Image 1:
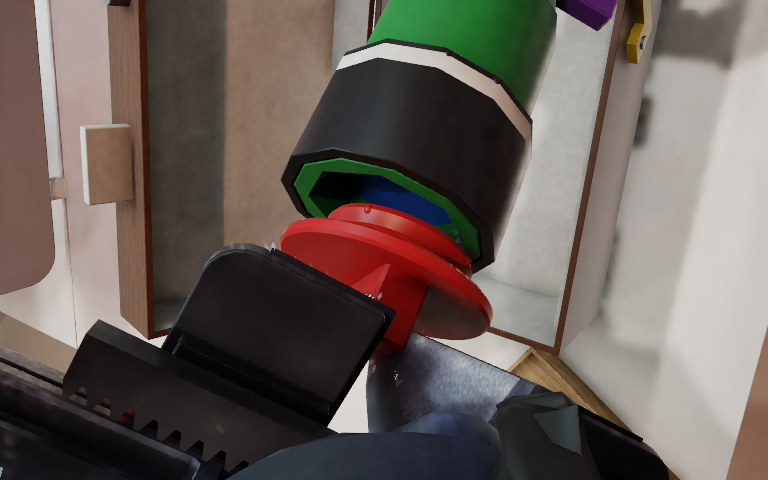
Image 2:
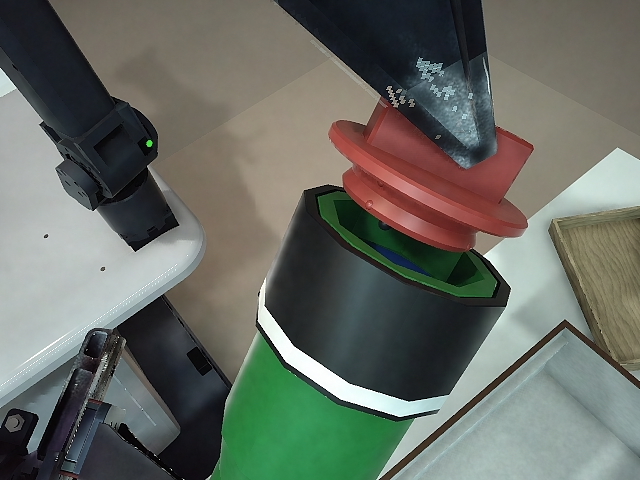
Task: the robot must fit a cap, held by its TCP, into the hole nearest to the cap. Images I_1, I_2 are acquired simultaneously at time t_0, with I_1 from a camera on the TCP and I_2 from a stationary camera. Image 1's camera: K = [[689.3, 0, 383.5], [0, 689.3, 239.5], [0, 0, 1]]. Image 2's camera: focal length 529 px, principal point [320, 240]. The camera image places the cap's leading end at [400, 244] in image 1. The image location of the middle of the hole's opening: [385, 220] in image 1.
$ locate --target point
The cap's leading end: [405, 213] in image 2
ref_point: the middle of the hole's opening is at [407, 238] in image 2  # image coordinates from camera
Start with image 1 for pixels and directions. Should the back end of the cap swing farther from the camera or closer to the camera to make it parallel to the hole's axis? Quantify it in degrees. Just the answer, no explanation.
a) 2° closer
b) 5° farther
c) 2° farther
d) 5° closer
a
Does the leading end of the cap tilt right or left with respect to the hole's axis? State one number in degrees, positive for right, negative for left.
0
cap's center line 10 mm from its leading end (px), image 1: [386, 277]
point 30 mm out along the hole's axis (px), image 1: [341, 319]
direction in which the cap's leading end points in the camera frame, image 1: [0.37, -0.85, 0.37]
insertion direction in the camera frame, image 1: [0.36, -0.84, 0.40]
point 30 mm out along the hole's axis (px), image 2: [462, 137]
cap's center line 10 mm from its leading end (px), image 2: [423, 181]
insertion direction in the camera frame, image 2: [-0.39, 0.85, 0.36]
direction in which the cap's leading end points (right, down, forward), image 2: [-0.42, 0.84, 0.35]
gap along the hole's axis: 4.8 mm
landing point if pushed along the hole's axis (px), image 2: [398, 227]
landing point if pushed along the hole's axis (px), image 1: [407, 229]
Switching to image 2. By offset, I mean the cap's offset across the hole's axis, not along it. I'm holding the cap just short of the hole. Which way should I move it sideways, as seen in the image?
Right.
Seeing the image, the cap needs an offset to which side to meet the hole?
The right
